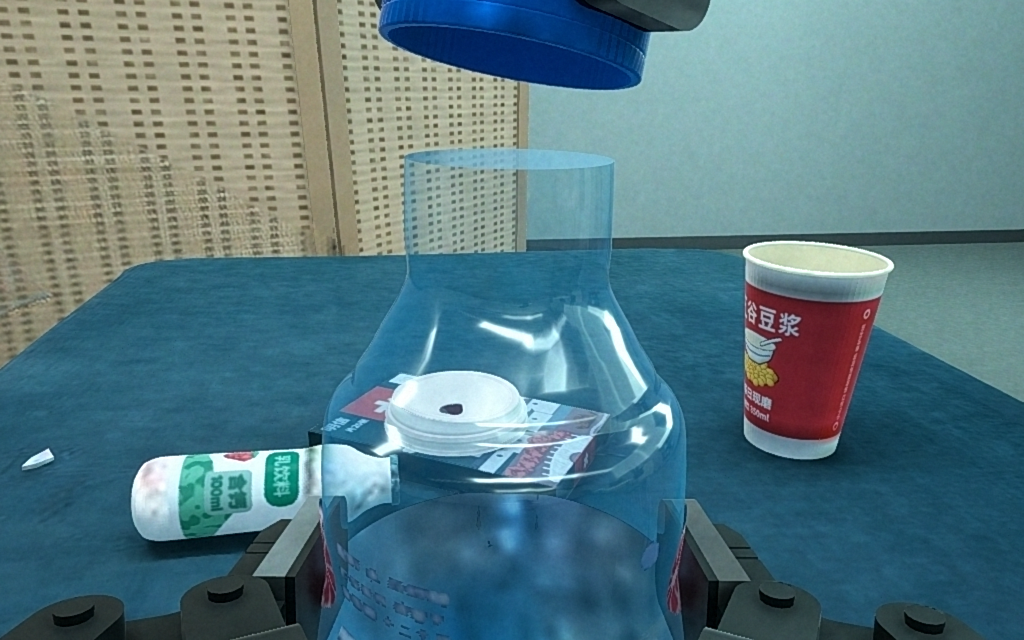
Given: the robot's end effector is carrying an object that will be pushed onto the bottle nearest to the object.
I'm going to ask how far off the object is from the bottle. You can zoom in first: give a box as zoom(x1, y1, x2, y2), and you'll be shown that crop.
zoom(290, 0, 720, 430)
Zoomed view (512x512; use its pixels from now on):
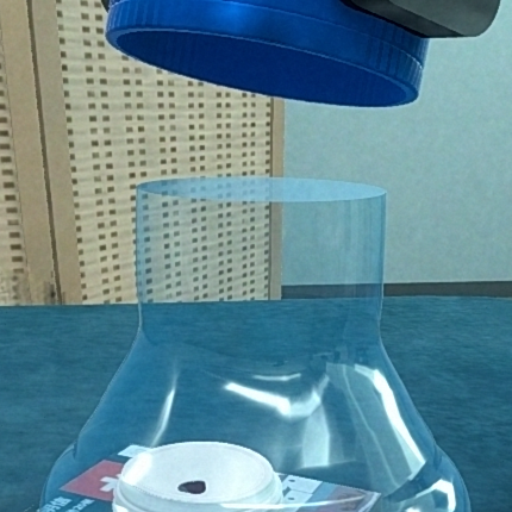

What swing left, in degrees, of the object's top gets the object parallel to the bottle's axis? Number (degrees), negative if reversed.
+9

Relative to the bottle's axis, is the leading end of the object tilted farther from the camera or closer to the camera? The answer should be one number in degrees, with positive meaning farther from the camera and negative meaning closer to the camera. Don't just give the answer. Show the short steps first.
If it were straight, the object would be seen about 91° from end-on
It's seen about 99° from end-on
Its top leans 99 - 91 = 8° farther from the camera, so its leading end points closer to the camera
Answer: -8

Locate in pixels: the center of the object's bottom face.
(262, 72)

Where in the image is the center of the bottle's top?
(261, 186)

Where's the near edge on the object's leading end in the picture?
(267, 41)

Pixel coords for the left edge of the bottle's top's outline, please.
(135, 184)

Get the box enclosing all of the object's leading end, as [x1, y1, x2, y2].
[105, 27, 418, 108]

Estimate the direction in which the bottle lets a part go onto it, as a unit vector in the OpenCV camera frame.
[-0.01, 0.95, 0.32]

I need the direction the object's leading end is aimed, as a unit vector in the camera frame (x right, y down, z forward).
[-0.18, 0.97, 0.17]

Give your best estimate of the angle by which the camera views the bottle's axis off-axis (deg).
84°

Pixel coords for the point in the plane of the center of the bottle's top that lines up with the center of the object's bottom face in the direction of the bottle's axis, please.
(260, 186)
